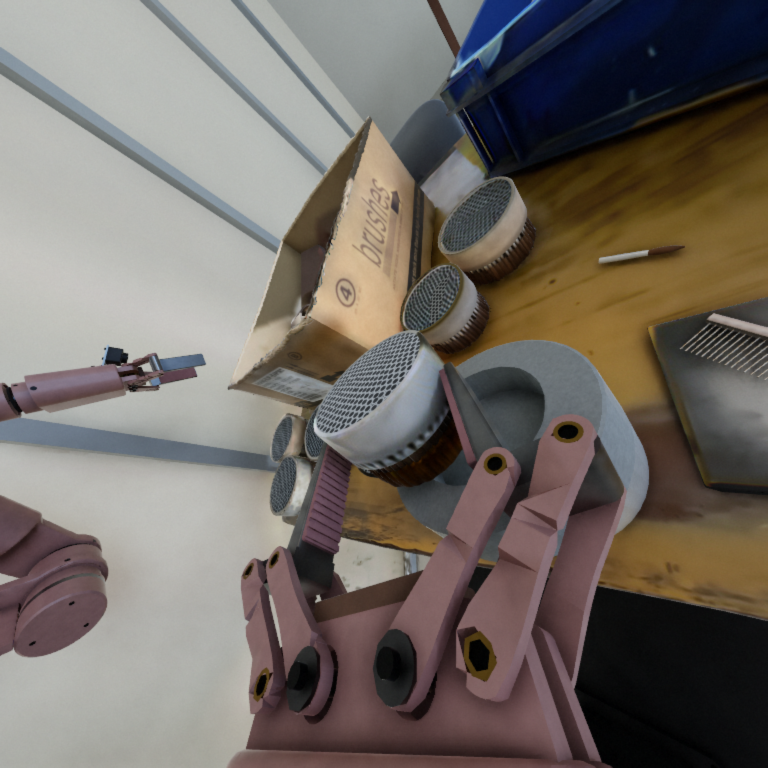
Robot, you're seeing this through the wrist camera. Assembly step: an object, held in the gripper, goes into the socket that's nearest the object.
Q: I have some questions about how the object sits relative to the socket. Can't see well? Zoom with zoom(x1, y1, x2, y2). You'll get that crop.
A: zoom(250, 270, 620, 640)
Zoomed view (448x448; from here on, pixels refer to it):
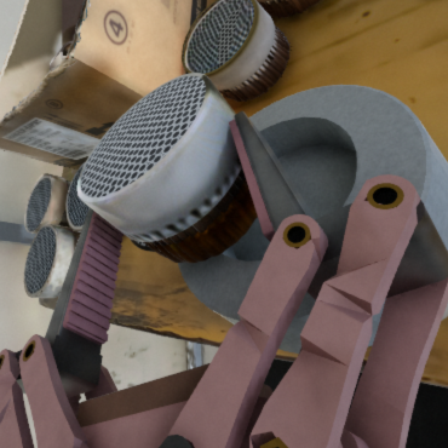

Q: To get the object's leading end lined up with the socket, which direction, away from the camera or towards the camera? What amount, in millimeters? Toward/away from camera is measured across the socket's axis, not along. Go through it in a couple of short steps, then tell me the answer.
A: Leading end at (205, 200), socket at (267, 181)
Gap along the axis ≈ 4.8 mm
Pushed straight in, it lands at (211, 204)
Its miss has a component of 25.1 px away from the camera
Scale that way ≈ 1.19 px/mm
Offset = 25.1 / 1.19 = 21.1 mm
Final answer: Towards, 21.1 mm

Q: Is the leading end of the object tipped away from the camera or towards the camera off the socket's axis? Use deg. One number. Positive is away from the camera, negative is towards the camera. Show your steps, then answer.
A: Leading end at (205, 200)
50 mm back along its center line: (147, 140)
If it were straight, that would be at (139, 144)
The difference has a component of 2.2 px towards the camera
At about 0.63 px/mm, that's 2.2 / 0.63 = 3.5 mm
Its tail end leans asin(3.5 / 50) = 4° that way, so its leading end points away from the camera
Final answer: 4

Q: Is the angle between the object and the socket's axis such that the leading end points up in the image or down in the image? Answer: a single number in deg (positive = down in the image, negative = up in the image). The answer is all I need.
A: 5
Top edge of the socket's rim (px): (324, 118)
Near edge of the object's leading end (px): (241, 241)
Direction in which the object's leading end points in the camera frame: [0.63, 0.67, 0.40]
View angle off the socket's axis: 51 deg
